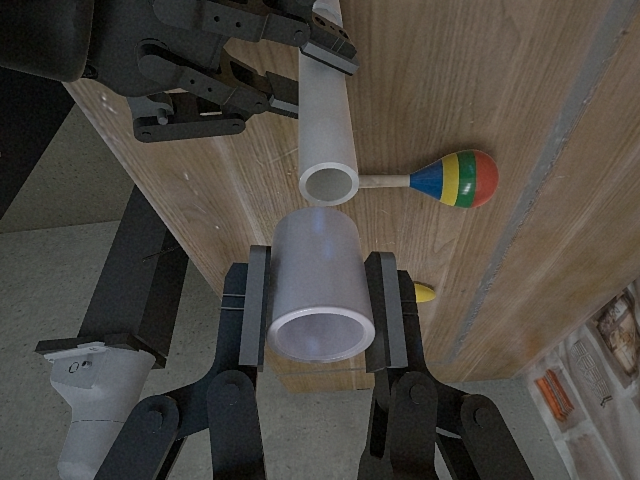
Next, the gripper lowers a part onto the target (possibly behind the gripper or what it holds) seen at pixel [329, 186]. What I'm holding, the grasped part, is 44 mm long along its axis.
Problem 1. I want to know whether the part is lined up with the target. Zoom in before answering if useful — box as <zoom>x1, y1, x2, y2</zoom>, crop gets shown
<zoom>130, 160, 440, 470</zoom>
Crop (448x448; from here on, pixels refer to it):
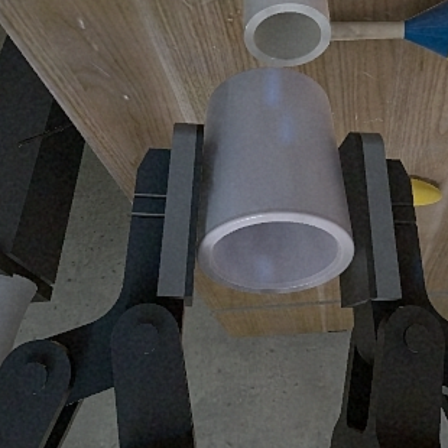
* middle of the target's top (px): (287, 37)
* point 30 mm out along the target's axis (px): (293, 117)
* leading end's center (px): (268, 113)
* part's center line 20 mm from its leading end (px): (271, 171)
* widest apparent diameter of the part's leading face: 124 px
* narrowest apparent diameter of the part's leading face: 88 px
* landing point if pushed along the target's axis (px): (265, 40)
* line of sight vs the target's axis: 45°
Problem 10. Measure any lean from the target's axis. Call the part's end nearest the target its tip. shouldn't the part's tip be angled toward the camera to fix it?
yes
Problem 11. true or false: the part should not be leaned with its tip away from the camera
true
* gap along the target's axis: 28.0 mm
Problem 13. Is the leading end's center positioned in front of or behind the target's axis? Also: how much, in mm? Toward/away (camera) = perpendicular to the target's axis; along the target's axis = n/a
0.4 mm behind
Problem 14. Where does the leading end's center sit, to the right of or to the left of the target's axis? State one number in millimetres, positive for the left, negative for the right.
6.9
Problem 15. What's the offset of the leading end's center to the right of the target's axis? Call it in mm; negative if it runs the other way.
-6.9
